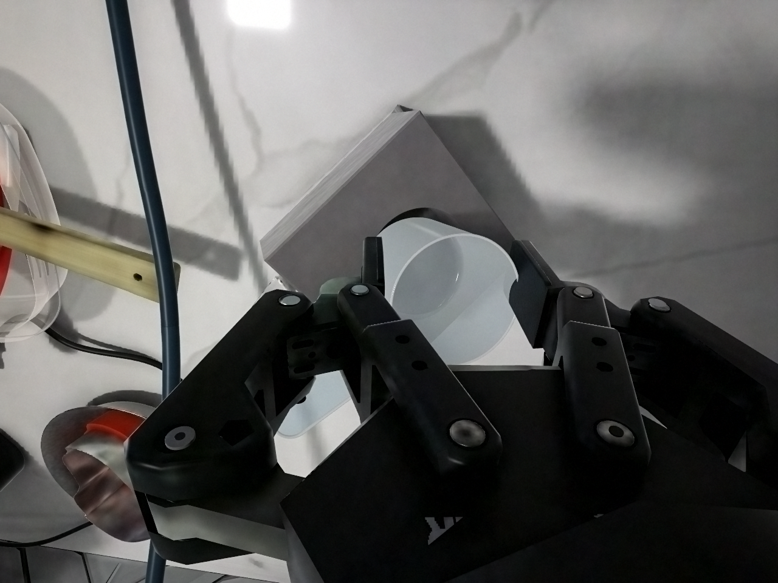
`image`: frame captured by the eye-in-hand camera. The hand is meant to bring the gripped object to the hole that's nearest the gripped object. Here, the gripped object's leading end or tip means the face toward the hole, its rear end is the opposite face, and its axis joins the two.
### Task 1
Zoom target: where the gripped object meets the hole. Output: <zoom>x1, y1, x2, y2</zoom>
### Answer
<zoom>310, 130, 560, 380</zoom>
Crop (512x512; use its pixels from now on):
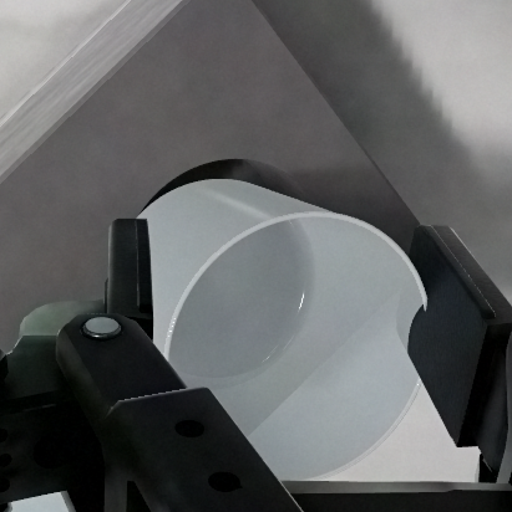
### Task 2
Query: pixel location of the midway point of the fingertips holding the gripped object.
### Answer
(273, 264)
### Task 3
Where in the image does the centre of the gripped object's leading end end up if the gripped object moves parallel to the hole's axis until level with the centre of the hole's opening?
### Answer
(207, 283)
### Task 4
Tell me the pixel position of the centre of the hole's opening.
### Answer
(228, 272)
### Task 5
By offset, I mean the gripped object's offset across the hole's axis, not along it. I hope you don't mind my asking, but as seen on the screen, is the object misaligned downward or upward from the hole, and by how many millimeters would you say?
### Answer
Downward, 2 mm
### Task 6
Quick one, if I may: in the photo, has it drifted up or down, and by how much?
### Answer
Down, 2 mm
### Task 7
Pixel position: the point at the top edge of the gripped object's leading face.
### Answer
(211, 179)
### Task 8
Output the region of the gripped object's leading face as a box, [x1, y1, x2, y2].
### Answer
[106, 179, 308, 384]
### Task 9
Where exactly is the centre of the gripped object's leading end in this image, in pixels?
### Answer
(210, 285)
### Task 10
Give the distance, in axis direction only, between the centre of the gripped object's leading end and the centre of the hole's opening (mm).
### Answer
1 mm
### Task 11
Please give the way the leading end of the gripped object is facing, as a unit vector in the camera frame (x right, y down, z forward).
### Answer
[-0.27, -0.29, 0.92]
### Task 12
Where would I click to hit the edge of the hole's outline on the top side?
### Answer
(231, 158)
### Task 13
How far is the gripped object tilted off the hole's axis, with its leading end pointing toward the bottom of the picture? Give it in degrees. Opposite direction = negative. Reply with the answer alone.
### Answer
1
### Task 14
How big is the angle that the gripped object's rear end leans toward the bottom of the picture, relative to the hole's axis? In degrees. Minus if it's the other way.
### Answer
-1
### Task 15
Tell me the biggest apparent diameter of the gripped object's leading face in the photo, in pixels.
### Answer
212 px
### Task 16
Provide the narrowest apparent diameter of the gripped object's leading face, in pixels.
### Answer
193 px
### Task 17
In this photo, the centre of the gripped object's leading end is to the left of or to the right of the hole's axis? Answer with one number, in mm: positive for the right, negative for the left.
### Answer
-5
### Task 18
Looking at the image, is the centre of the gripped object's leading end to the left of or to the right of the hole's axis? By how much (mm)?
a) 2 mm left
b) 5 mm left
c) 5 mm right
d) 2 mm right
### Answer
b
